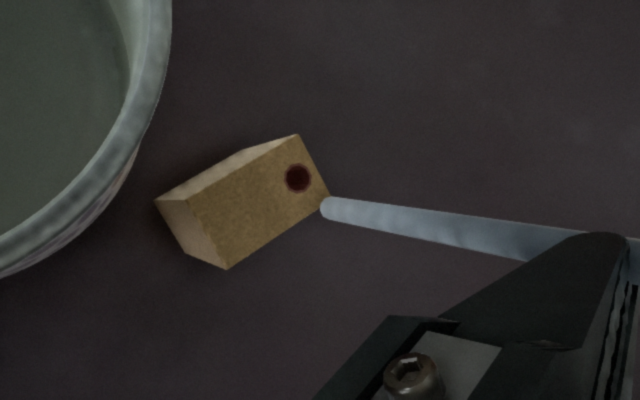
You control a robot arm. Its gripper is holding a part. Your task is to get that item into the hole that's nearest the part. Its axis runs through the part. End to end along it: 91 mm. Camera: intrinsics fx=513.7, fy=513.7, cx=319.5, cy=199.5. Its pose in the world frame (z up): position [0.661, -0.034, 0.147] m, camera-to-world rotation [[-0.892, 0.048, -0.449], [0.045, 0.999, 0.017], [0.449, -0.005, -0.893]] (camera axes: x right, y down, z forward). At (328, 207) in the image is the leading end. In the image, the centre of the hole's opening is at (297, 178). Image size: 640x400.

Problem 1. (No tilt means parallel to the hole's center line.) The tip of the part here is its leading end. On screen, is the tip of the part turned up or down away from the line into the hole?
up
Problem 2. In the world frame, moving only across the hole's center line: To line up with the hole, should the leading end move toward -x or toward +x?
+x
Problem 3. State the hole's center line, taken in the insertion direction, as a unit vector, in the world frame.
[0.00, 0.00, -1.00]
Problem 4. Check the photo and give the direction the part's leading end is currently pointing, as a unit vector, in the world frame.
[0.06, -0.09, -0.99]
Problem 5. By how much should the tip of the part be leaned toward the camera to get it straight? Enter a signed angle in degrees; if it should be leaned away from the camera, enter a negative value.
-4°
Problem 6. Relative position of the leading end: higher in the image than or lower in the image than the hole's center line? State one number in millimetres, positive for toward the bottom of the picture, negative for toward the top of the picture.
8.3
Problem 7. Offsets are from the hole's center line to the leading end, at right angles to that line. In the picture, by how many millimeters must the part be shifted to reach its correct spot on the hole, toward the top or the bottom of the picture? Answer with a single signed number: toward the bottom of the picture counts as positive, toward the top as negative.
-8.3 mm
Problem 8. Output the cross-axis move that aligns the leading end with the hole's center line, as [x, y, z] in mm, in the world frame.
[8.5, -8.4, 0.0]
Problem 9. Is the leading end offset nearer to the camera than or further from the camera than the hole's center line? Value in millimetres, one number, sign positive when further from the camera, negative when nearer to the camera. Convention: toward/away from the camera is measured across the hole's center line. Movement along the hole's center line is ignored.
8.5
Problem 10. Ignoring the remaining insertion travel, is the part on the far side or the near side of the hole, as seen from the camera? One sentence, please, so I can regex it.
It is on the far side.
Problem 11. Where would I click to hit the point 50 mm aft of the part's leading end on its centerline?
(463, 231)
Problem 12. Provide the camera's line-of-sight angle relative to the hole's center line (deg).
24 degrees
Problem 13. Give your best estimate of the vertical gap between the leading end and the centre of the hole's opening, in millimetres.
0.9 mm
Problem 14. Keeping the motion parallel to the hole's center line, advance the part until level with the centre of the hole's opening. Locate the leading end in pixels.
(327, 207)
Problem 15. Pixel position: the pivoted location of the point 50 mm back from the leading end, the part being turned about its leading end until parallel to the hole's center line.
(450, 209)
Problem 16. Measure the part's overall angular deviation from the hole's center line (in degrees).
6 degrees
